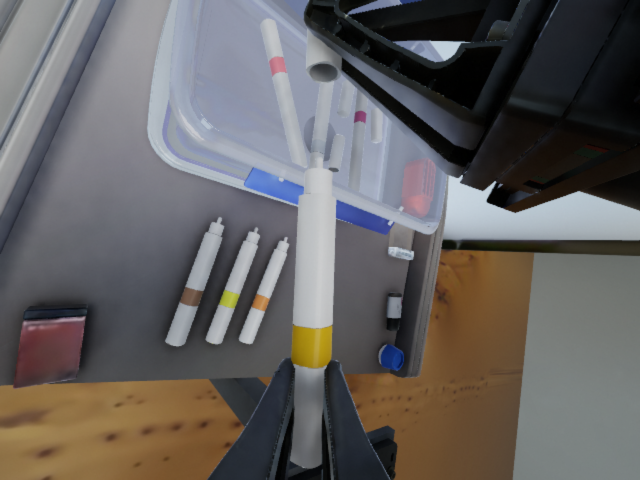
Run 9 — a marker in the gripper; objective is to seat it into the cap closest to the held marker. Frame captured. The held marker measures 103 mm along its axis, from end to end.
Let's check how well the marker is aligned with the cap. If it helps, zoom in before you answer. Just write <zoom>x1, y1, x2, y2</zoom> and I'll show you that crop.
<zoom>160, 0, 460, 300</zoom>
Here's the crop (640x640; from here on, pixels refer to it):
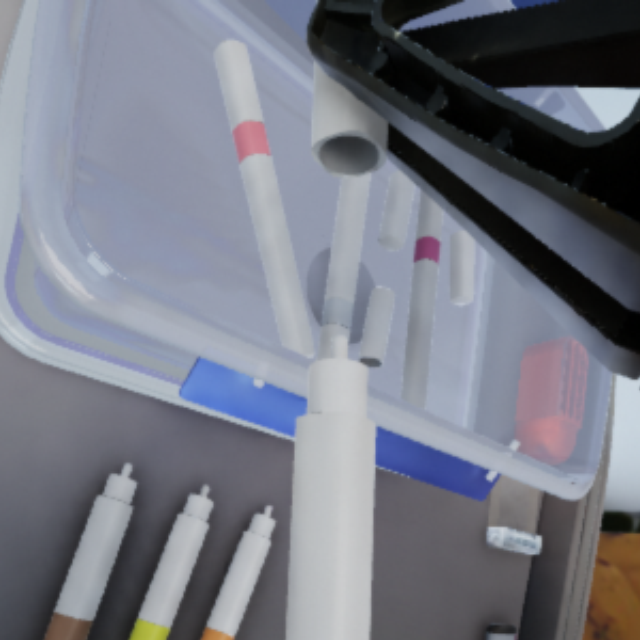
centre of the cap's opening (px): (348, 155)
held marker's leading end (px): (339, 335)
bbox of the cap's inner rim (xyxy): [318, 135, 379, 173]
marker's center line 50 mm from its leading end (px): (328, 626)
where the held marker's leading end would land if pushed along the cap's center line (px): (346, 142)
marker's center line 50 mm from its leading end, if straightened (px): (329, 622)

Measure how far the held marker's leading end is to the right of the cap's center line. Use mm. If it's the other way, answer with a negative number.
-0.5

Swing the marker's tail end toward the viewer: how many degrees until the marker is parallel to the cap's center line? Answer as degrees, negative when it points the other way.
-6

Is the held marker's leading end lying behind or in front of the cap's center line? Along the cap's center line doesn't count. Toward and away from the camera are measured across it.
in front

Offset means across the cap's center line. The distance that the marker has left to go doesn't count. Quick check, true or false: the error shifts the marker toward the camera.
True
